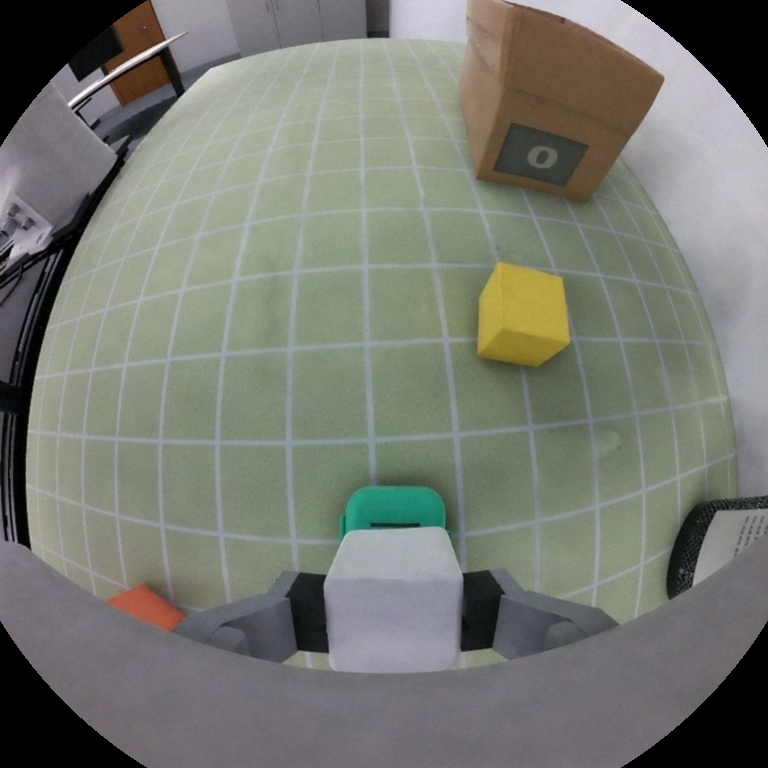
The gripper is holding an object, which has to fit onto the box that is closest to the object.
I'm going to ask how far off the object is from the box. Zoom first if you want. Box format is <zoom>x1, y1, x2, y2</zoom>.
<zoom>250, 420, 490, 660</zoom>
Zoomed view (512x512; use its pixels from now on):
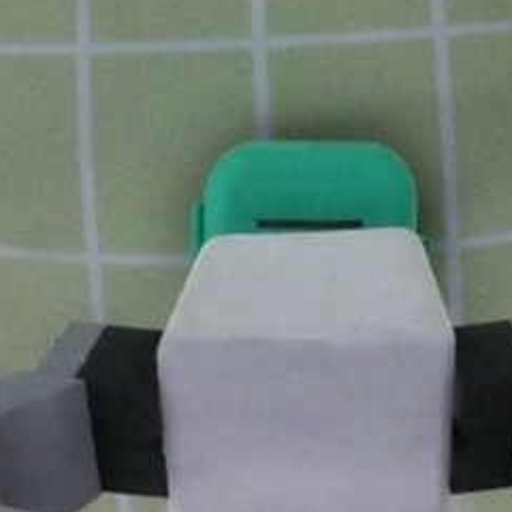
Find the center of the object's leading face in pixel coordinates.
x=311, y=326
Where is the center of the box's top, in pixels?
x=309, y=288
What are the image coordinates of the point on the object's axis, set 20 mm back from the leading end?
x=316, y=390
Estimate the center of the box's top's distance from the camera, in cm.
12.7 cm
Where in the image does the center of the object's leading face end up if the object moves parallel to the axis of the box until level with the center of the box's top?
x=307, y=289
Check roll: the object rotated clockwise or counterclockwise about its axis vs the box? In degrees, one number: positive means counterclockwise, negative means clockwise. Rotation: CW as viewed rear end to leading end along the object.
2
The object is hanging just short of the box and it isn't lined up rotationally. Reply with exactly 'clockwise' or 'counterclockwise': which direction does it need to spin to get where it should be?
clockwise
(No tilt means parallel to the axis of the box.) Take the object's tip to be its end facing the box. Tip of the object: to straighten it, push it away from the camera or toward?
Away
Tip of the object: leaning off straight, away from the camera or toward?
Toward
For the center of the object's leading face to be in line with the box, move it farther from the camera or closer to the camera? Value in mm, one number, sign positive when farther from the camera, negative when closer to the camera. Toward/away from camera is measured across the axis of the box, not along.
-0.1
